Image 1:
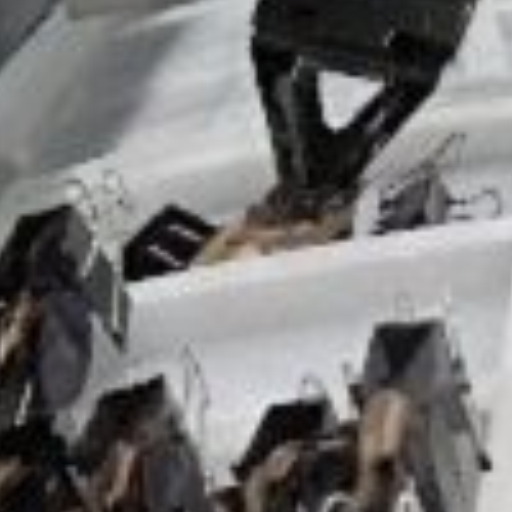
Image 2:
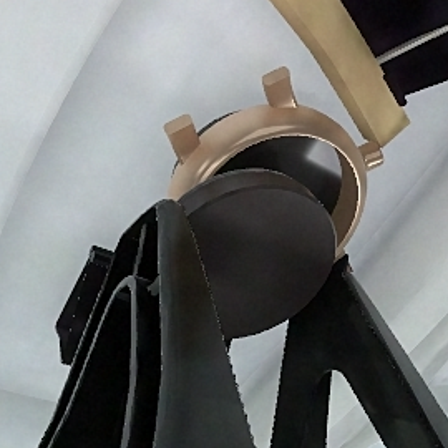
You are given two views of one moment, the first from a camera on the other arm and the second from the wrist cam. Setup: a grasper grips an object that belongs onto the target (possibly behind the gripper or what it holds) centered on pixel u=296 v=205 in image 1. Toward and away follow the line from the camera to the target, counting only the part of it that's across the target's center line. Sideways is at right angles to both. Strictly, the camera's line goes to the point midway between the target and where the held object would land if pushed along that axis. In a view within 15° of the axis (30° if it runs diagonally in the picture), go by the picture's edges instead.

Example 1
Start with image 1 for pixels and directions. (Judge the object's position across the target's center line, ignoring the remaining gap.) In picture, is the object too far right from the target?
Yes

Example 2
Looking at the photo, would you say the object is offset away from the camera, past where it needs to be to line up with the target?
No
